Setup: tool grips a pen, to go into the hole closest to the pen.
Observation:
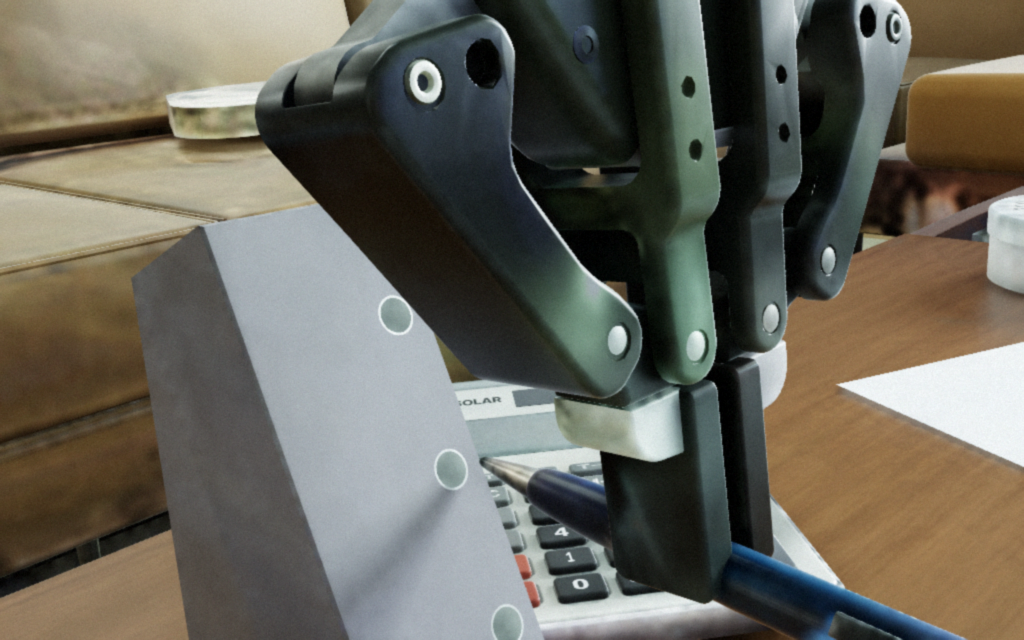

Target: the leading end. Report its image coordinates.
(481, 460)
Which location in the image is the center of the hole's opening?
(451, 469)
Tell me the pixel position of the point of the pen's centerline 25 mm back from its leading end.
(567, 498)
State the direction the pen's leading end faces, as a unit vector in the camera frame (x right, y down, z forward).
[-0.69, -0.21, 0.69]
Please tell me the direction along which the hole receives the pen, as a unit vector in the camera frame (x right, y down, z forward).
[-0.63, 0.26, 0.73]
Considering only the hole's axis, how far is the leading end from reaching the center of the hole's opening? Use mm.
2.5 mm
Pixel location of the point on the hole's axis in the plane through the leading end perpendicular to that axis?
(458, 467)
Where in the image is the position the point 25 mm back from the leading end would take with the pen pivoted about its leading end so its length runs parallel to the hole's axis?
(559, 438)
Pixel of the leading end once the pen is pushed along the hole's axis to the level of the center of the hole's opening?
(473, 462)
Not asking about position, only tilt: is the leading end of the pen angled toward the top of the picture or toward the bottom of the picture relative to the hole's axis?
up
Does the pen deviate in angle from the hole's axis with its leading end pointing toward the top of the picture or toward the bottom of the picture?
up
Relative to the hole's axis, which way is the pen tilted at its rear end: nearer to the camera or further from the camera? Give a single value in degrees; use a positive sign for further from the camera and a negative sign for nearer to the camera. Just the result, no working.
1
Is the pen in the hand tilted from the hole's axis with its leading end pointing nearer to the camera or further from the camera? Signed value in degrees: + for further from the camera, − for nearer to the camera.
-1
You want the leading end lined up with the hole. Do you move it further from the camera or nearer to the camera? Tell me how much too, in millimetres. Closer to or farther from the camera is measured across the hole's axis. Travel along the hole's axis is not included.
6.4 mm nearer
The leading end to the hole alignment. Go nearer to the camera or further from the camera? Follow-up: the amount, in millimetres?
6.4 mm nearer
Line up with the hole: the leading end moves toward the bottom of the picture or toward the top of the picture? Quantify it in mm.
0.2 mm down
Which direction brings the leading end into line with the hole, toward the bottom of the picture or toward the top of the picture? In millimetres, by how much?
0.2 mm down
